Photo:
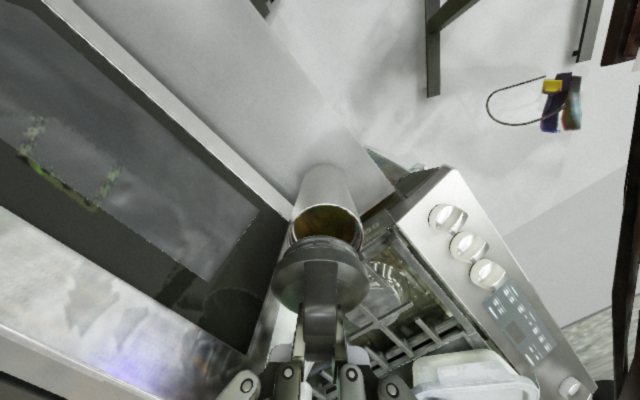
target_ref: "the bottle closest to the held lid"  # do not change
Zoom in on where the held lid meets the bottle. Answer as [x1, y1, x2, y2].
[160, 140, 420, 400]
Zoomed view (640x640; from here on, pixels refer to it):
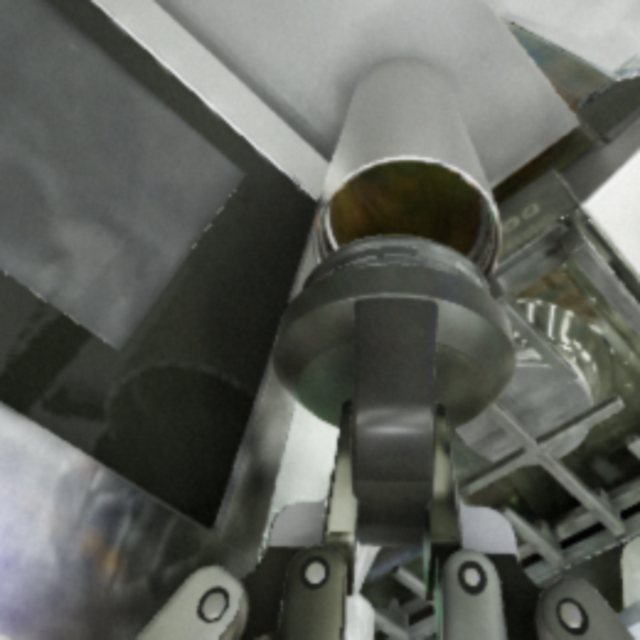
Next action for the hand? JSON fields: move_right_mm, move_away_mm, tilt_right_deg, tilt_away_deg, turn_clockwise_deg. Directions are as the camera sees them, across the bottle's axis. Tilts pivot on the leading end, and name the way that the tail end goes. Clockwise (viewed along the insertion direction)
{"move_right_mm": 4.6, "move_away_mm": -7.7, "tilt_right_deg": 1, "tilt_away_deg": -16, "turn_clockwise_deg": 0}
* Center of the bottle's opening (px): (407, 244)
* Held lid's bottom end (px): (395, 292)
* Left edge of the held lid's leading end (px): (308, 292)
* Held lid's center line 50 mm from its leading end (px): (393, 443)
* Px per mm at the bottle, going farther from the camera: 2.2
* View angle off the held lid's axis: 52.8°
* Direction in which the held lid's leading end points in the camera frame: [0.01, -0.59, 0.80]
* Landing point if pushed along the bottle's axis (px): (395, 261)
